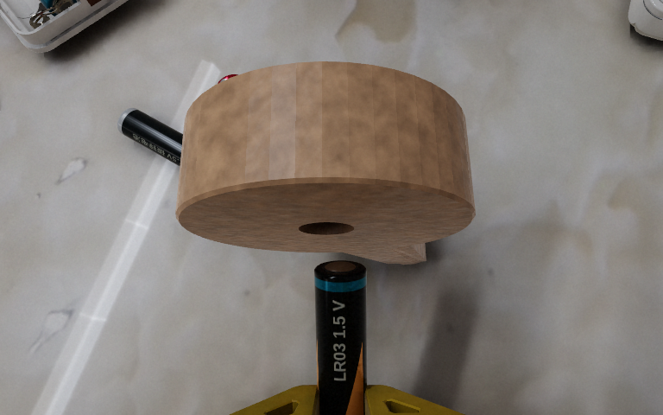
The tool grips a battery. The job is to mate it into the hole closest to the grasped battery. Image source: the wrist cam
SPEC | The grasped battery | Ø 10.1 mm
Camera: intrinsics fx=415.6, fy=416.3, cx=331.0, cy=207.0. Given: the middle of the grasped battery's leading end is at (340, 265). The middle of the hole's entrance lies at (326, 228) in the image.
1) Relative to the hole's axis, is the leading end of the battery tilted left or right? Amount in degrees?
0°
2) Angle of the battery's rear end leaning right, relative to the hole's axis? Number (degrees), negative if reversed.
0
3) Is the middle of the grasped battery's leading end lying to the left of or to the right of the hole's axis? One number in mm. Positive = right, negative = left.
+3
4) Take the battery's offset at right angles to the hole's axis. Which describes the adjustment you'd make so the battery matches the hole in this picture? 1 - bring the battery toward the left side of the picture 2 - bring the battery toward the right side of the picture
1
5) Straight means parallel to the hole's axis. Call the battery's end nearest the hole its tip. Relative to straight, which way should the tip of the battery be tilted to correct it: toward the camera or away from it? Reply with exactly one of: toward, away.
away
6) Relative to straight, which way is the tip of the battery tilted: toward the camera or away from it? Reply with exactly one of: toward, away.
toward
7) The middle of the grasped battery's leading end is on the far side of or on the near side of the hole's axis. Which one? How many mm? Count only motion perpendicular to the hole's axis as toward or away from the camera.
1 mm to the far side
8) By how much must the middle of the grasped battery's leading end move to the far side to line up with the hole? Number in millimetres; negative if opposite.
-1
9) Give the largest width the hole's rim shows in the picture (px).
56
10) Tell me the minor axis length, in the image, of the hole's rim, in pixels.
12
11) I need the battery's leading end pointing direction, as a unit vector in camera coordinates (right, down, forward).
[-0.02, -0.99, -0.17]
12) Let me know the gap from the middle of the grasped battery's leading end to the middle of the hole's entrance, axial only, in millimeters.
7
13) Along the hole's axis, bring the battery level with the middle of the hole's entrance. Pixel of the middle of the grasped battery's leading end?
(339, 229)
